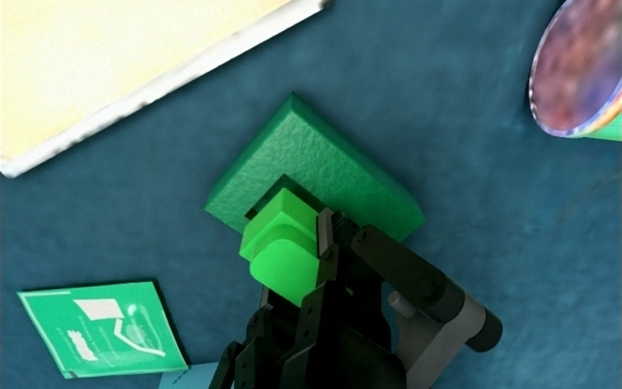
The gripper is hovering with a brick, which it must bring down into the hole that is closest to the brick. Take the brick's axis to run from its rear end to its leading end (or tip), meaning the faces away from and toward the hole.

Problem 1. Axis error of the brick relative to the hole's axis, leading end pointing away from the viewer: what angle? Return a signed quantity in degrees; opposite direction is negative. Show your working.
If it were straight, the brick would be seen about 35° from end-on
It's seen about 36° from end-on
Its rear end leans 36 - 35 = 1° away from the viewer, so its leading end points toward the viewer
So: -1

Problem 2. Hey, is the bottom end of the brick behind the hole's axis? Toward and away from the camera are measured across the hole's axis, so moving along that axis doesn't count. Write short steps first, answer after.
Leading end at [310, 241], hole at [309, 228]
Gap along the axis ≈ 16.9 mm
Pushed straight in, it lands at [310, 224]
Its miss has a component of 4.2 px toward the viewer
Scale that way ≈ 1.49 px/mm
Offset = 4.2 / 1.49 = 2.8 mm
So: no

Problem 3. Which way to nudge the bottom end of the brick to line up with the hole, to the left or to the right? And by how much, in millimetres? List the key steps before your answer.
Leading end at [310, 241], hole at [309, 228]
Gap along the axis ≈ 16.9 mm
Pushed straight in, it lands at [310, 224]
Its miss has a component of 0.5 px to the right
Scale that way ≈ 1.76 px/mm
Offset = 0.5 / 1.76 = 0.3 mm
So: 0.3 mm left
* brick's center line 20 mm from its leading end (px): [311, 265]
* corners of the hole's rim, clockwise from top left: [284, 172], [373, 241], [332, 277], [243, 216]
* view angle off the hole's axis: 33°
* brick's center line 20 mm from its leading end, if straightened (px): [311, 265]
